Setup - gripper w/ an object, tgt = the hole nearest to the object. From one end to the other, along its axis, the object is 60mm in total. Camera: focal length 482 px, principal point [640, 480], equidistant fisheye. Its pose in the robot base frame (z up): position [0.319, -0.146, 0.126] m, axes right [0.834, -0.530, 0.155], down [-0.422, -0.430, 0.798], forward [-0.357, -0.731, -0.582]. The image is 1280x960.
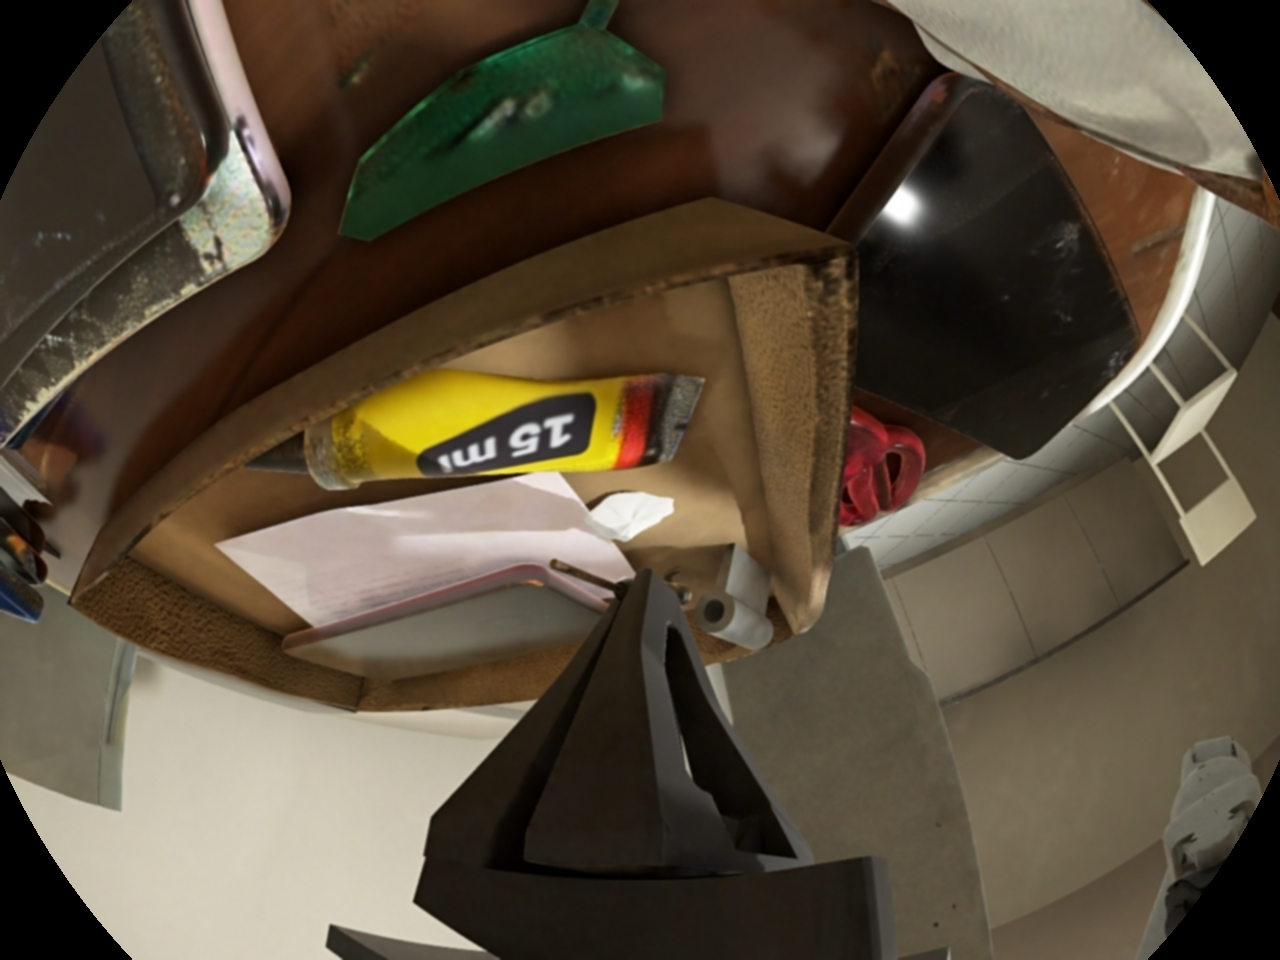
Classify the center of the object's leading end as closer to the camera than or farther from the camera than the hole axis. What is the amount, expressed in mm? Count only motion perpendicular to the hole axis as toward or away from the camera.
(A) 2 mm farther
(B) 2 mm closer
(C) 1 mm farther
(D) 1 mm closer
A
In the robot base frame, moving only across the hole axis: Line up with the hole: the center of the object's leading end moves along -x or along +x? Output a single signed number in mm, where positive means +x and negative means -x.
2
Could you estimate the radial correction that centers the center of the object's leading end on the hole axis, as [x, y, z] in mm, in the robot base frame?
[1.6, 0.0, 1.5]
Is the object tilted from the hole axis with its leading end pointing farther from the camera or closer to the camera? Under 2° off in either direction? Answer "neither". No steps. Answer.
Farther
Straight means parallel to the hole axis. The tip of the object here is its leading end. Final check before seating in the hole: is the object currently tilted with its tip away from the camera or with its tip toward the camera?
It is tilted with its tip 7.5° away from the camera.
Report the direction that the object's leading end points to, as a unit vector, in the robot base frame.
[0.00, -0.98, -0.19]
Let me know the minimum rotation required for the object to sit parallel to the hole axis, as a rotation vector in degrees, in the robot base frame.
[-11, 0, 0]
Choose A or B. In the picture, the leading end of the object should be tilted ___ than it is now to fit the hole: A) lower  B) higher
A
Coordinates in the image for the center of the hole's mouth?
[714, 611]
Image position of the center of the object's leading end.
[681, 595]
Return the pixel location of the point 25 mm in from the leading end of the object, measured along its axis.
[640, 588]
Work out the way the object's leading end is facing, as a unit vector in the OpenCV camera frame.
[0.49, 0.27, 0.83]
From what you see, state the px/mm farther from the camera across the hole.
2.7
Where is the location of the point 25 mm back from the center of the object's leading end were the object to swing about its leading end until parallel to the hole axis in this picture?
[636, 571]
